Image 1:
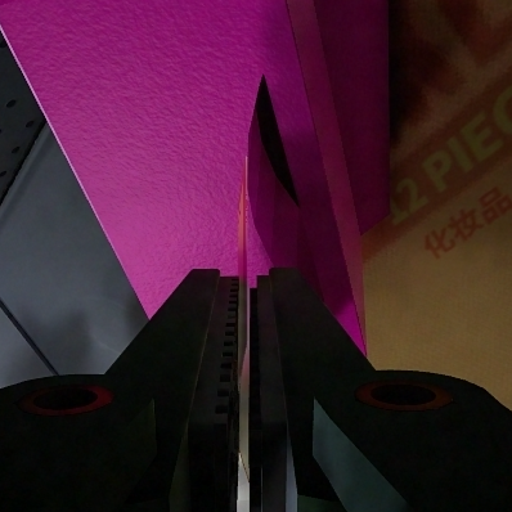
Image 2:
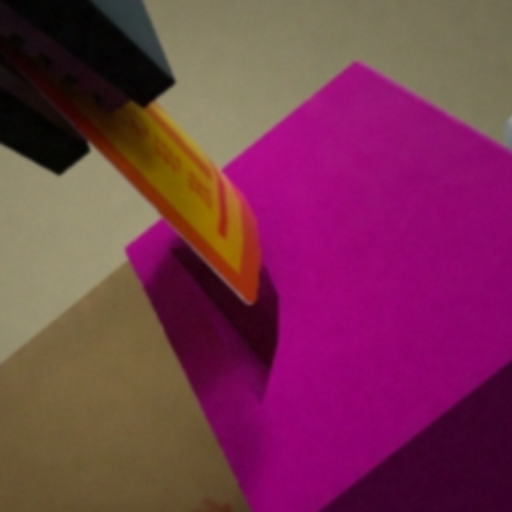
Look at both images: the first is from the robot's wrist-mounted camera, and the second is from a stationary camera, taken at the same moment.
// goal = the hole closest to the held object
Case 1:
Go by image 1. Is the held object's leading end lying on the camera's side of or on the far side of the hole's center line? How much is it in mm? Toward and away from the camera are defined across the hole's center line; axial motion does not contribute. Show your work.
Image 1: leading end at (266, 280), hole at (277, 220)
Image 2: leading end at (222, 214), hole at (237, 292)
Let g be the gap along the axis, d the offset away from image 1's camera, and s the offset to the right in image 1
s ≈ -1.6 mm
In image 1 it looks 11.3 mm out along the axis: 0.56 g + 0.83 d + 0.01 s = 11.3
In image 2 it looks 9.0 mm out along the axis: 0.92 g + 0.38 d + 0.14 s = 9.0
Solving: g = 6.1 mm, d = 9.5 mm
=> 9.5 mm to the far side

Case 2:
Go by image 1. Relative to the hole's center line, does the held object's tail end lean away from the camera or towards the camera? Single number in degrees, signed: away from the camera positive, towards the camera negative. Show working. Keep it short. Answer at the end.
Leading end at (266, 280)
10 mm back along its center line: (267, 311)
If it were straight, that would be at (264, 313)
The difference has a component of 2.6 px towards the camera
At about 4.08 px/mm, that's 2.6 / 4.08 = 0.6 mm
Its tail end leans asin(0.6 / 10) = 3° that way, so its leading end points away from the camera
=> -3

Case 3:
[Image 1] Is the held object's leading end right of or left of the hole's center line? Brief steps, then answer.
Leading end at (266, 280), hole at (277, 220)
Gap along the axis ≈ 6.1 mm
Pushed straight in, it lands at (267, 261)
Its miss has a component of 8.0 px left
Scale that way ≈ 5.01 px/mm
Offset = 8.0 / 5.01 = 1.6 mm
=> Left

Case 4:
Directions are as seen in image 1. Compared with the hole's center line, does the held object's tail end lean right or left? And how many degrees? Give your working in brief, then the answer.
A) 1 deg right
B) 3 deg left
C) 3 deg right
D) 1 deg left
Leading end at (266, 280)
10 mm back along its center line: (267, 311)
If it were straight, that would be at (264, 313)
The difference has a component of 2.8 px right
At about 5.21 px/mm, that's 2.8 / 5.21 = 0.5 mm
Its tail end leans asin(0.5 / 10) = 3° that way, so its leading end points left
=> C

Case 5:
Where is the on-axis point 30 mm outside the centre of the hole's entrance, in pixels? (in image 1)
(272, 325)

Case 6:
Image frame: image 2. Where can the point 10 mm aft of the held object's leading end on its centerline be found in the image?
(171, 162)

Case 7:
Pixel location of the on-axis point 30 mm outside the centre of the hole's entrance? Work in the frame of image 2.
(88, 112)

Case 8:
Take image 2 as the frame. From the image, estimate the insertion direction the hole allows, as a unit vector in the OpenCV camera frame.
[0.61, 0.72, 0.33]

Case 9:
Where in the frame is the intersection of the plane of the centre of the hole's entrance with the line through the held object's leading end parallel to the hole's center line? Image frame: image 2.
(249, 248)

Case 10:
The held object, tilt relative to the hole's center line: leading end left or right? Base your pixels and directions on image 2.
Right

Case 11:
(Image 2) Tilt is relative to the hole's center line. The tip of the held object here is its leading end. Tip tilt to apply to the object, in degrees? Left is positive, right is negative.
+4°
